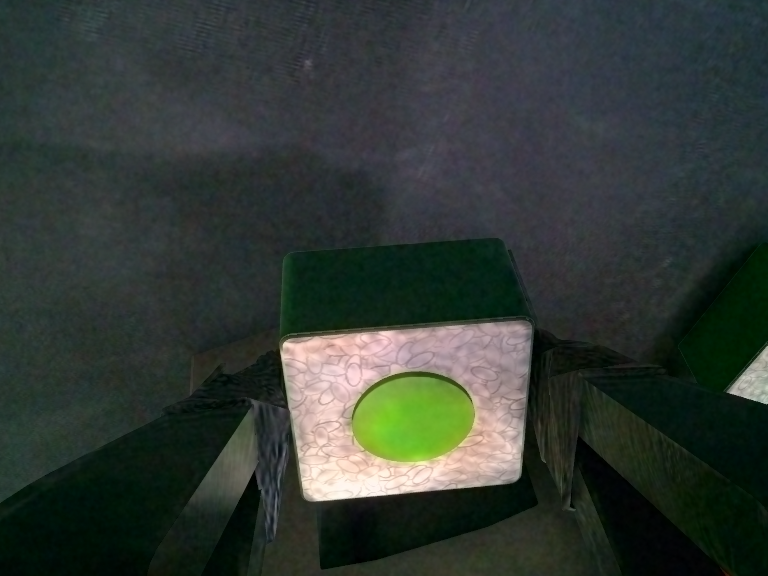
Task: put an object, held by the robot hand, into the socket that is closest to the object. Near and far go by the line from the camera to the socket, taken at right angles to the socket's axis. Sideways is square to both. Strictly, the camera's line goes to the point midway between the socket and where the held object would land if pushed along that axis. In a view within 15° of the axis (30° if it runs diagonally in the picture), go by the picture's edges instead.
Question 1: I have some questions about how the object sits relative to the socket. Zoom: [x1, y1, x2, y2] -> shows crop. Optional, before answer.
[170, 156, 590, 576]
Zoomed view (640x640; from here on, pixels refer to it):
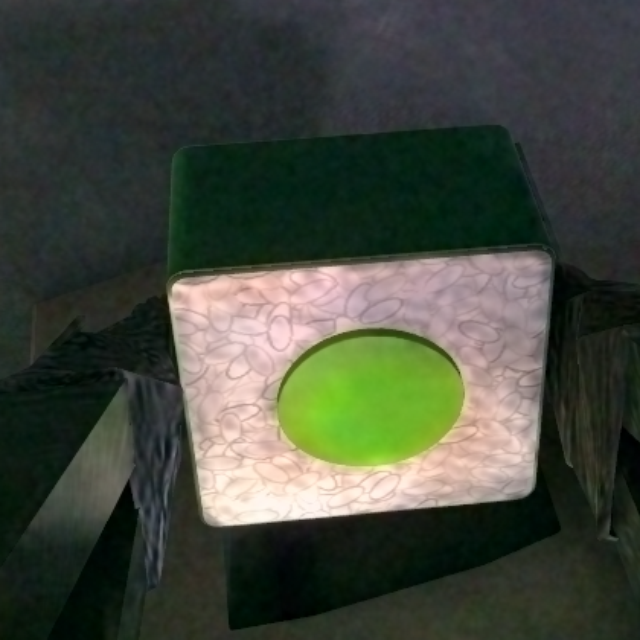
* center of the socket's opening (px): (377,498)
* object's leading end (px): (359,443)
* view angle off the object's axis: 42 degrees
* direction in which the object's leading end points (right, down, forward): [0.04, 0.79, 0.61]
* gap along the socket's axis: 9.4 mm
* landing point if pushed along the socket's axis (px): (381,486)
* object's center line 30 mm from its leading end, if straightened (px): (273,279)
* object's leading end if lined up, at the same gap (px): (354,455)
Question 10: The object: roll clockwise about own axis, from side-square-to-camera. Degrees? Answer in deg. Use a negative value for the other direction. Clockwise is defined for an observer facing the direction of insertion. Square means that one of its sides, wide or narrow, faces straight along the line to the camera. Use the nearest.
-4
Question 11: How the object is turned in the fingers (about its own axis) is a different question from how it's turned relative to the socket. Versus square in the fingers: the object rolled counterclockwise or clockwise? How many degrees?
counterclockwise, 1 degree
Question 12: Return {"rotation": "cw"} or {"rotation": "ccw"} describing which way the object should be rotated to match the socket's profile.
{"rotation": "ccw"}
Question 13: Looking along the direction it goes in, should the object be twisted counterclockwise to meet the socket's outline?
Yes.
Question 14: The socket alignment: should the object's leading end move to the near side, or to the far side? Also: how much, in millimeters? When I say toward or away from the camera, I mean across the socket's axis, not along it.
near side, 1.2 mm
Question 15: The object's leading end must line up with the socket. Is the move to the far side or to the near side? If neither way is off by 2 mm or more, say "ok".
ok
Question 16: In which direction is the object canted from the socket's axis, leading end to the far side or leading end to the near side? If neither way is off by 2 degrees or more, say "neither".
neither
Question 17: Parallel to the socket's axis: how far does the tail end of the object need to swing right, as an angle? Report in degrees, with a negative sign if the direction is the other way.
-17
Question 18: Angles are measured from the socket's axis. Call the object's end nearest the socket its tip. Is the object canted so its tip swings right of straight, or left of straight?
Left
